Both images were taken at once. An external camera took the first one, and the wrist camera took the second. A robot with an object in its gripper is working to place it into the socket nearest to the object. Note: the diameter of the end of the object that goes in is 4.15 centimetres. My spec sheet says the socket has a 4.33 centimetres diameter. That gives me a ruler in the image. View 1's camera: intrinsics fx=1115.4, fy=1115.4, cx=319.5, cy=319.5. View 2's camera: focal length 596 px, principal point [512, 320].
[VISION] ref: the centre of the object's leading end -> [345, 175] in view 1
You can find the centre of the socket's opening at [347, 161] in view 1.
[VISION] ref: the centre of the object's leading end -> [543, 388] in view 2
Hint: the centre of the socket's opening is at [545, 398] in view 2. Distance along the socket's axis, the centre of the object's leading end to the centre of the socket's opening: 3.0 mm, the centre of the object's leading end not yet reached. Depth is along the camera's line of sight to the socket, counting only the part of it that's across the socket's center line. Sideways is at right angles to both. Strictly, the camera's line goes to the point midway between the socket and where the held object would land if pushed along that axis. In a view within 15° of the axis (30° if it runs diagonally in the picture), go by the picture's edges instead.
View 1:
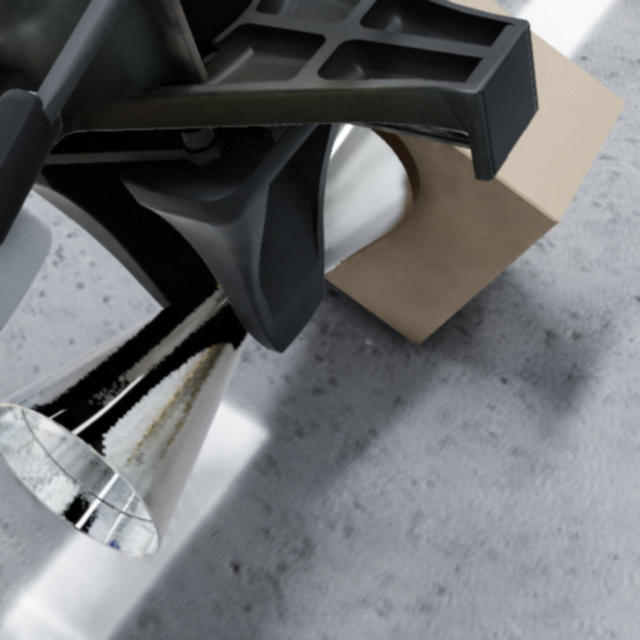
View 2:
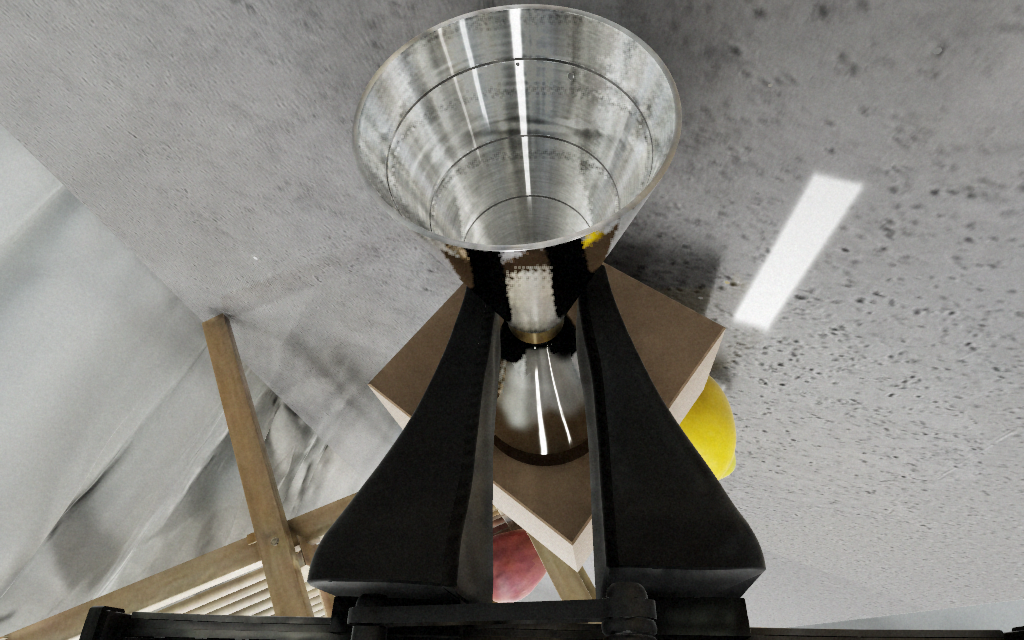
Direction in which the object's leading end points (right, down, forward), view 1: [0.53, -0.65, 0.54]
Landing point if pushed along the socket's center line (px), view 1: [350, 168]
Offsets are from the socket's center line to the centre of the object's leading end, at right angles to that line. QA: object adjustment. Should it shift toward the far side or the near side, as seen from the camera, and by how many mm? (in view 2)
Near side, 2.1 mm
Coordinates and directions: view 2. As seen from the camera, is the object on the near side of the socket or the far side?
far
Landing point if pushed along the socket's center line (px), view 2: [544, 392]
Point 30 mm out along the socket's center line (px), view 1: [292, 236]
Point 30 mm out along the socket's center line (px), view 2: [537, 354]
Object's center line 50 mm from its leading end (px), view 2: [535, 314]
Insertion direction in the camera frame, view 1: [0.48, -0.71, 0.51]
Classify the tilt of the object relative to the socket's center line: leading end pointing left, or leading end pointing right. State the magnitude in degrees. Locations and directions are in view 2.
Left, 2 degrees
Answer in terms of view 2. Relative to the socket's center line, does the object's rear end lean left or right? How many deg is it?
Right, 2 degrees
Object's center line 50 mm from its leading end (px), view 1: [239, 294]
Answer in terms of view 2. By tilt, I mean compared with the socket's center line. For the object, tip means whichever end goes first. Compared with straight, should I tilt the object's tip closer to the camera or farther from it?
Closer to the camera.
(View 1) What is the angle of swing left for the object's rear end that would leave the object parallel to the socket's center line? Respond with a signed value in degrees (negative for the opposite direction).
-4
